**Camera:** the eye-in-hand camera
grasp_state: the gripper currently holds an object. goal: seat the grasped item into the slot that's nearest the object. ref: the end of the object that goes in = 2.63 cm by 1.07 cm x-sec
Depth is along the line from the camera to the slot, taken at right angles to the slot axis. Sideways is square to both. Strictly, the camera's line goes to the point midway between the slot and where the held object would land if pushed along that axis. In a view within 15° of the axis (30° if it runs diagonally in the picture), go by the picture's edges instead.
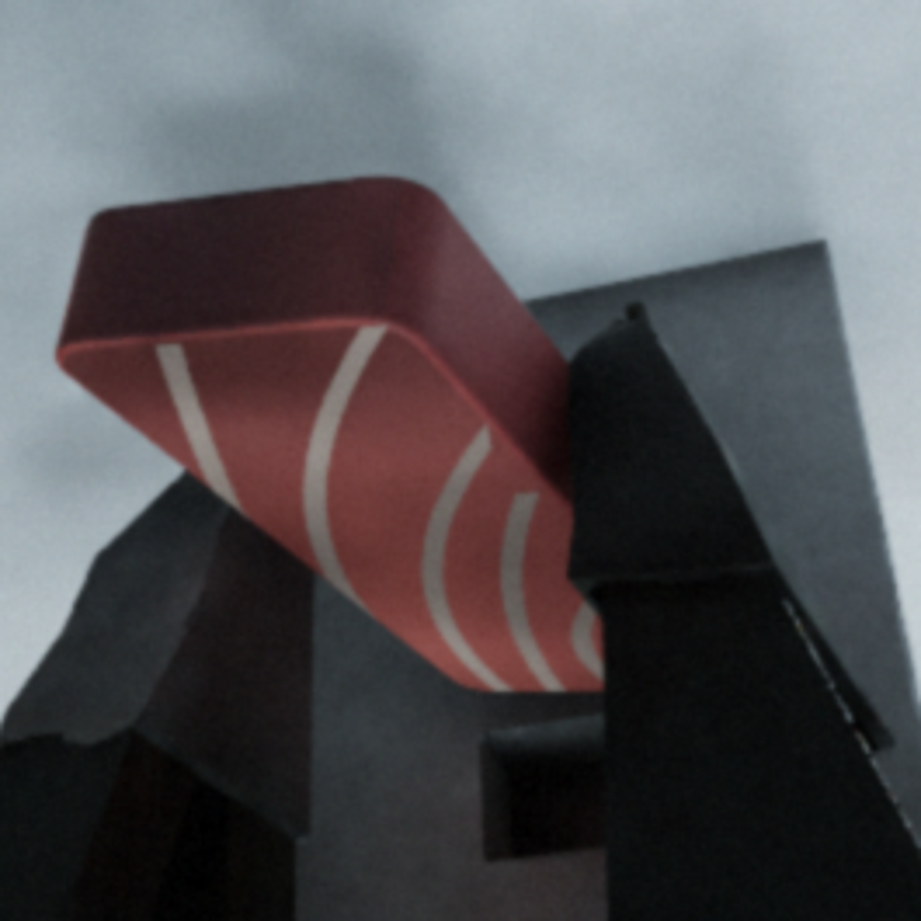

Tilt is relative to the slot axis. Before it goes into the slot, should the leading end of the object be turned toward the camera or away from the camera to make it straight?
toward

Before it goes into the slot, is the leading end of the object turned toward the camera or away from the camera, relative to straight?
away

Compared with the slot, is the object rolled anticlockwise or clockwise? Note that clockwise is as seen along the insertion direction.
clockwise

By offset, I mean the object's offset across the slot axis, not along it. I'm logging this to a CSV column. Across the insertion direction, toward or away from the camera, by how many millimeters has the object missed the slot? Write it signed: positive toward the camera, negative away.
-11

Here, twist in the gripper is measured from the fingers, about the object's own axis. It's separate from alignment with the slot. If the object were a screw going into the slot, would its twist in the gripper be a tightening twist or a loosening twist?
It would be a tightening twist of 10 degrees.

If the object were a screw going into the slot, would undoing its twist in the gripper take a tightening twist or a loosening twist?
It would take a loosening twist of 10 degrees.

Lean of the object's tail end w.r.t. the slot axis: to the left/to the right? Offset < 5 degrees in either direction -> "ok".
left

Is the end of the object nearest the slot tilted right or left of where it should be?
right
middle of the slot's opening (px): x=627, y=774
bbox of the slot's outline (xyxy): [479, 686, 786, 863]
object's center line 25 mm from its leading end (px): x=507, y=542
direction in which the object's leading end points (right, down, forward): [0.36, 0.51, 0.78]
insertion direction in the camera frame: [0.27, 0.61, 0.74]
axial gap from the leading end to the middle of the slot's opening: 5 mm
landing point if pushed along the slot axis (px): x=612, y=657
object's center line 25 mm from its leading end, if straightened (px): x=532, y=511
